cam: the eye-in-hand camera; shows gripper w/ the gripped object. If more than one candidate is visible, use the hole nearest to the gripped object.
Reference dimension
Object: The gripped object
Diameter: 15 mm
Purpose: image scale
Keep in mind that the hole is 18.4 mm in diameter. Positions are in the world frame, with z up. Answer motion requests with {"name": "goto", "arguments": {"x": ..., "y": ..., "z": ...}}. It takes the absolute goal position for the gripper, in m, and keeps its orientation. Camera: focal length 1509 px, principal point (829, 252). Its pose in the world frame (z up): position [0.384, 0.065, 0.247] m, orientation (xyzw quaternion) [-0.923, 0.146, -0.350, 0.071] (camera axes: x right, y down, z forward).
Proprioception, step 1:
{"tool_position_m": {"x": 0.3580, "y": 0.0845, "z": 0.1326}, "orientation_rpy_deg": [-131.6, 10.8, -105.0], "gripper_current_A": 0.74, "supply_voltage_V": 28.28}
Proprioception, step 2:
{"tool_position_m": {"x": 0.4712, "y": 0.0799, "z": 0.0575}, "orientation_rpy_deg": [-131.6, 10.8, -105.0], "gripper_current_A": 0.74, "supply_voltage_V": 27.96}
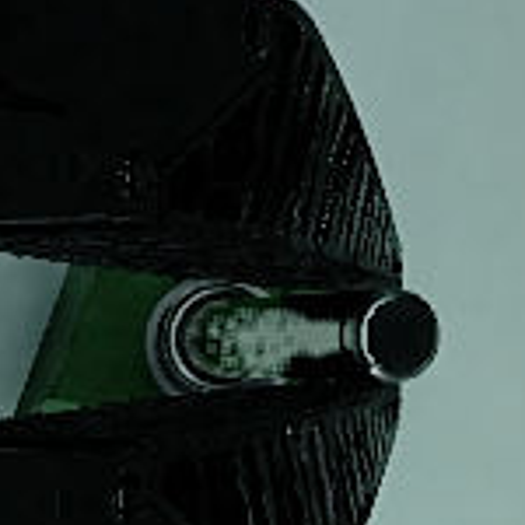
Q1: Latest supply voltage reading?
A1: 27.96 V
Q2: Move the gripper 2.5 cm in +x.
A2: {"name": "goto", "arguments": {"x": 0.4962, "y": 0.0799, "z": 0.0575}}
